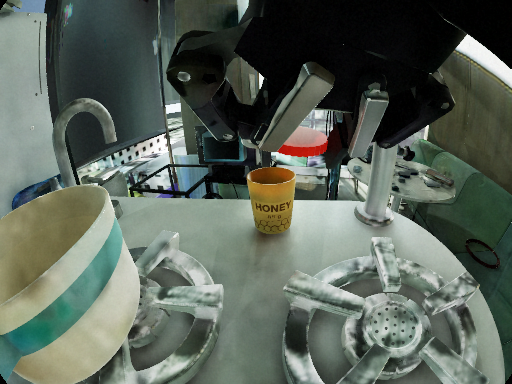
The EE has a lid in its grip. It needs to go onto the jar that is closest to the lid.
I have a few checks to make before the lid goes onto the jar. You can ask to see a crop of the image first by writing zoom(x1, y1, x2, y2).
zoom(180, 90, 340, 250)
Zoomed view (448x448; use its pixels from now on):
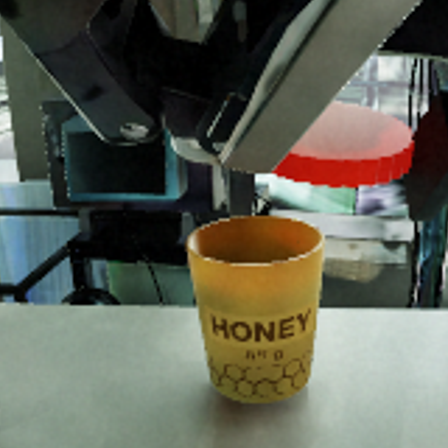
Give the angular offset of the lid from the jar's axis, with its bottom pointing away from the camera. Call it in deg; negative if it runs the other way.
10
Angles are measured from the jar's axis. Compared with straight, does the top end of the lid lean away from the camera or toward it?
toward
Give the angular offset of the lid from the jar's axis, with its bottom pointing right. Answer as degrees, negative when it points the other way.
-4
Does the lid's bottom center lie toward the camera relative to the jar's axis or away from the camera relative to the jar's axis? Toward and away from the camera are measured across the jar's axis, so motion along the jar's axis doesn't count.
Toward
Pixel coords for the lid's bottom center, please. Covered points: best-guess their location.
(327, 150)
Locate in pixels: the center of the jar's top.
(255, 237)
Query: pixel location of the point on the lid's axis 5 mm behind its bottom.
(328, 135)
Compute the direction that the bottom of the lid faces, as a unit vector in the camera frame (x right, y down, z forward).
[0.01, 0.81, 0.58]
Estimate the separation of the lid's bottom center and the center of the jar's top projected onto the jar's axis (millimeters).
30.0 mm
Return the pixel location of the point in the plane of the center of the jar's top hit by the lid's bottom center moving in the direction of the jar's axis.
(326, 246)
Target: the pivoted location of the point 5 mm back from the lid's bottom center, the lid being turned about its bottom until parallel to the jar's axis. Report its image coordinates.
(327, 134)
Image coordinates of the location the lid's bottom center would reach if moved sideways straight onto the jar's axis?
(252, 145)
